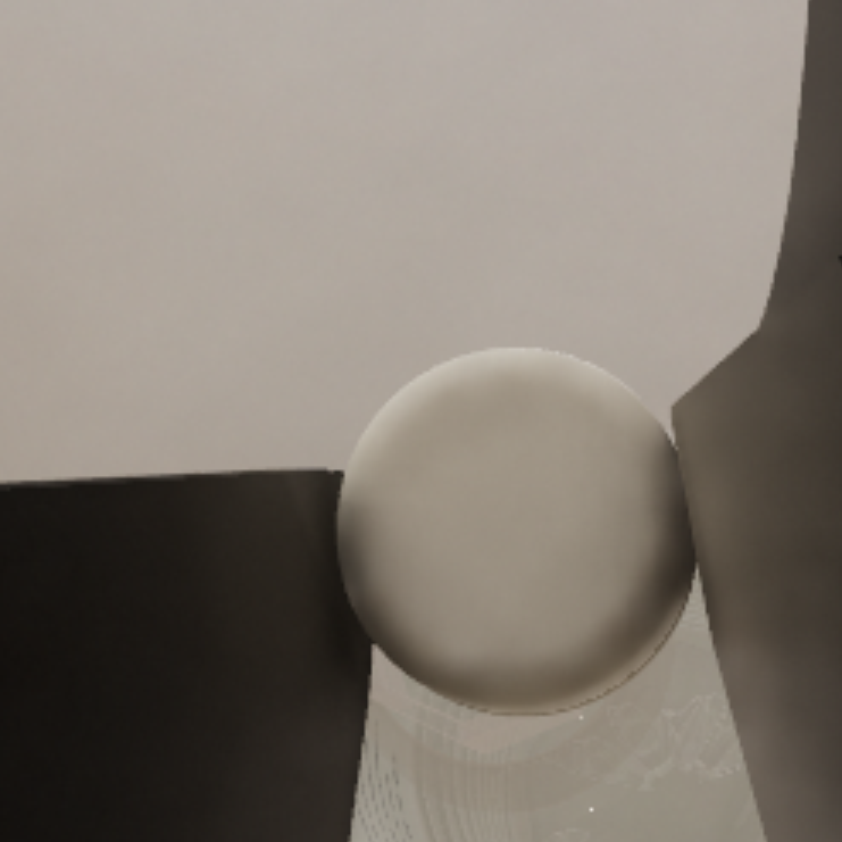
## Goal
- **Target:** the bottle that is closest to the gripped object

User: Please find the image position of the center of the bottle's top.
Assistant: (470, 597)
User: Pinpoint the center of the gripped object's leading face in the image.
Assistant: (526, 538)
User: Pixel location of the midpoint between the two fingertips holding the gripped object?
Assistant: (505, 487)
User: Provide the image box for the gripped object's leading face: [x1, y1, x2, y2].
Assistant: [361, 373, 698, 716]
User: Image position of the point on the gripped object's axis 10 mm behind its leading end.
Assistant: (510, 520)
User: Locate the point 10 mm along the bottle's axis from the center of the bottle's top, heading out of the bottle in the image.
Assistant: (442, 571)
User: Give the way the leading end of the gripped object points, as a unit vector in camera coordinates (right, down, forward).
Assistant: [0.13, 0.32, 0.94]
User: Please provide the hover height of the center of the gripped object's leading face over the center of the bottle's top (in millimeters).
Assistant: 3.1 mm
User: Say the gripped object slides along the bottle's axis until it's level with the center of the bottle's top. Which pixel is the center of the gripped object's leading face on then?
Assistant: (533, 547)
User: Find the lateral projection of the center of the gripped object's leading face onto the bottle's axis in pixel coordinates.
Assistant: (462, 590)
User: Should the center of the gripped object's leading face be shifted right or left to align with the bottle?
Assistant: left
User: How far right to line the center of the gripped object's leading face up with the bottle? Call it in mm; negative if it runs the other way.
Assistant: -5.4
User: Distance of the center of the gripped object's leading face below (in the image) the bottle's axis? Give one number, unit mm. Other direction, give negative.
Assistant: -4.1
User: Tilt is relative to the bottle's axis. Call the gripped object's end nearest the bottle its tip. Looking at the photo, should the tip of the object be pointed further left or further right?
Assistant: It should be pointed further right.
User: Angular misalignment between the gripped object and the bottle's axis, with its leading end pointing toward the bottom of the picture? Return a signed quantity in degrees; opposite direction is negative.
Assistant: -5.7
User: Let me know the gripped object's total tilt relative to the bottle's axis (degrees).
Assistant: 6.8°
